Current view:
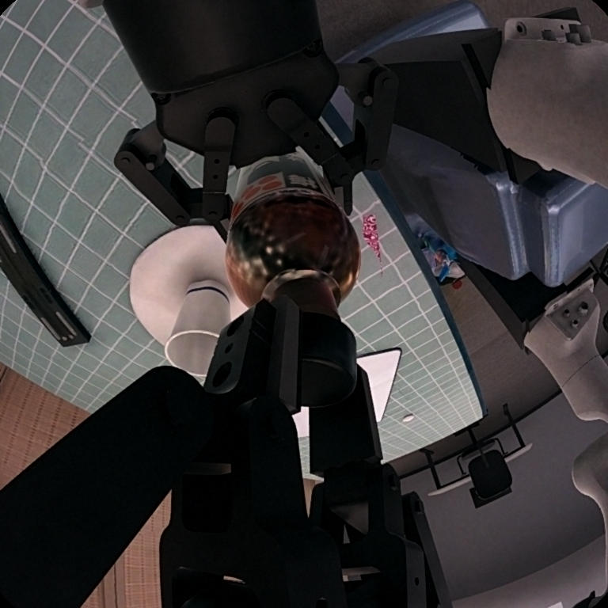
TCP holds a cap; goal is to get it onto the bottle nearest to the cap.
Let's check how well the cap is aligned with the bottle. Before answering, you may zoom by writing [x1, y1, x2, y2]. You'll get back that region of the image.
[250, 270, 380, 400]
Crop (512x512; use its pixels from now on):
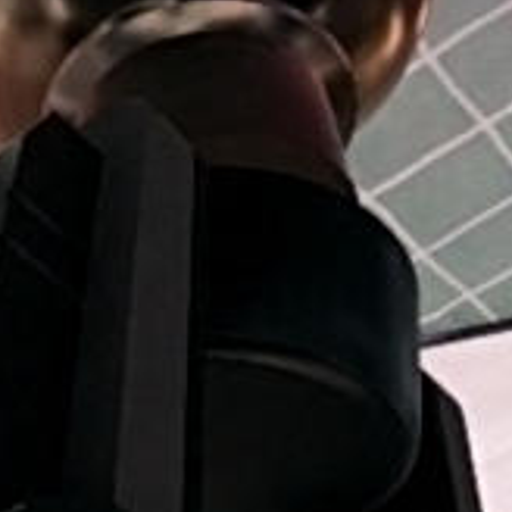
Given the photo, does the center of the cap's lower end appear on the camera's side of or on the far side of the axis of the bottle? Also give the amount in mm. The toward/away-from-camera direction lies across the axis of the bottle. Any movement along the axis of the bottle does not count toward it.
0.2 mm to the far side
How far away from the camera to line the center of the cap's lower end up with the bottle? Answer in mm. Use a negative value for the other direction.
-0.2
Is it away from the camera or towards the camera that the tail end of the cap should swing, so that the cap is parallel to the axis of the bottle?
Away
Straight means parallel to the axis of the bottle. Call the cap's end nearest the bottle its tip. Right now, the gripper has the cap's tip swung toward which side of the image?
Right
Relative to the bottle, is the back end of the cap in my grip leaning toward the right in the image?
No
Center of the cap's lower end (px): (238, 294)
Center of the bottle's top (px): (223, 239)
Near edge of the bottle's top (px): (203, 137)
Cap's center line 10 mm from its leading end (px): (228, 390)
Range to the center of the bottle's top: 10.1 cm
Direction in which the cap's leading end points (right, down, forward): [0.10, -0.67, 0.74]
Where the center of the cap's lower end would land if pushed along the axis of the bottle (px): (227, 240)
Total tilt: 14 degrees
